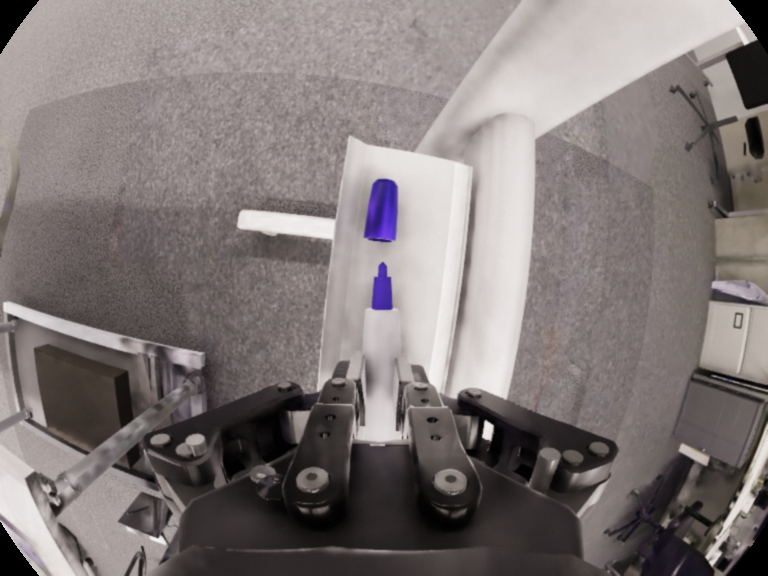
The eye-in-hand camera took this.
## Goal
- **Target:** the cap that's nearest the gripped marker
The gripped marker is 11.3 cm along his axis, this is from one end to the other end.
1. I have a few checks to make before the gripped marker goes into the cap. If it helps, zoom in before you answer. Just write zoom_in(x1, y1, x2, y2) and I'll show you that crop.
zoom_in(320, 220, 450, 350)
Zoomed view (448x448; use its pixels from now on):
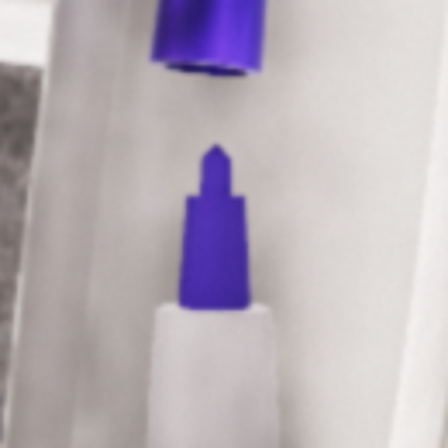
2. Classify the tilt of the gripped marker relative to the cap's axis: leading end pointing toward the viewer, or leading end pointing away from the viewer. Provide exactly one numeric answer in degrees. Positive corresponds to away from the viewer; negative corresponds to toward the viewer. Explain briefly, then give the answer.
If it were straight, the gripped marker would be seen about 88° from end-on
It's seen about 88° from end-on
Its back end leans 88 - 88 = 0°
So: 0
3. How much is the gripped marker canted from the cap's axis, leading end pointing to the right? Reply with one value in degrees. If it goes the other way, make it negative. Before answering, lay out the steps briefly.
Leading end at (216, 142)
30 mm back along its center line: (213, 365)
If it were straight, that would be at (195, 364)
The difference has a component of 18.5 px to the right
At about 7.39 px/mm, that's 18.5 / 7.39 = 2.5 mm
Its back end leans asin(2.5 / 30) = 5° that way, so its leading end points to the left
So: -5
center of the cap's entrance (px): (205, 69)
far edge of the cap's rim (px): (205, 74)
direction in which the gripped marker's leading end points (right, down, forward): [0.01, -1.00, -0.05]
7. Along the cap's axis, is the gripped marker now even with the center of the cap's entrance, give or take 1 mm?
no
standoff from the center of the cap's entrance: 9.7 mm
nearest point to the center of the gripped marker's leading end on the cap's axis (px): (198, 141)
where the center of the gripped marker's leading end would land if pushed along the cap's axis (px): (223, 71)
